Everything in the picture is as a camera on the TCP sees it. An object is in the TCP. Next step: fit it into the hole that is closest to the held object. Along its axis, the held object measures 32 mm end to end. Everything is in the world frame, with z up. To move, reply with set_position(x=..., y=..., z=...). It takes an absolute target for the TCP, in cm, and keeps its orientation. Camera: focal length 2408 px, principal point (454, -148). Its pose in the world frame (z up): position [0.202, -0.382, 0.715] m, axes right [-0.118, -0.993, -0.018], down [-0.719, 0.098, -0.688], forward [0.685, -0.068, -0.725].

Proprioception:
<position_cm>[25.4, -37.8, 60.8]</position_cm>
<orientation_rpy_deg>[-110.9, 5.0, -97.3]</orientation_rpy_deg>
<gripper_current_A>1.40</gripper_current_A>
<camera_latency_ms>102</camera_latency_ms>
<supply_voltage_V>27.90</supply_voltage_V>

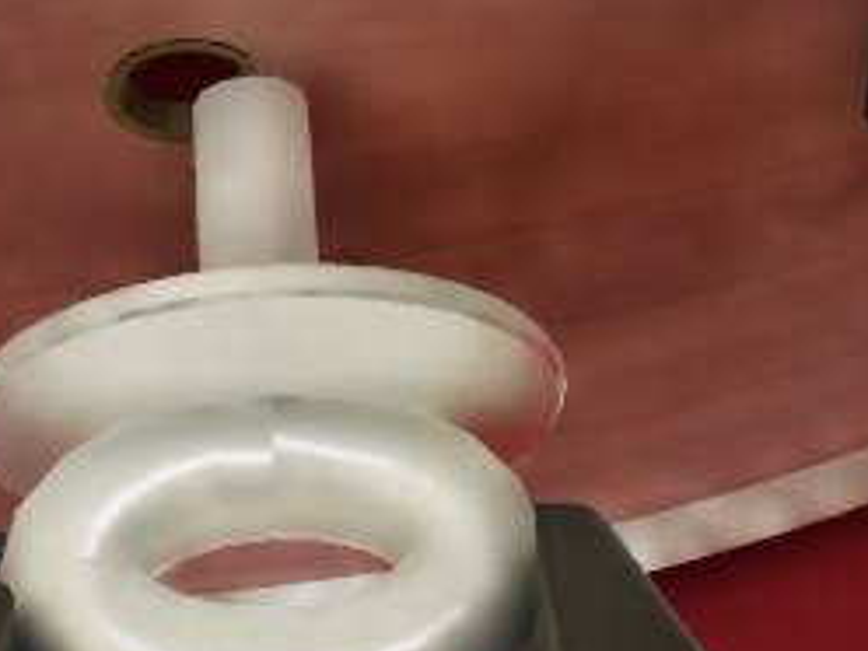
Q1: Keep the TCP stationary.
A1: set_position(x=25.4, y=-37.8, z=60.8)
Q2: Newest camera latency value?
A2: 102 ms
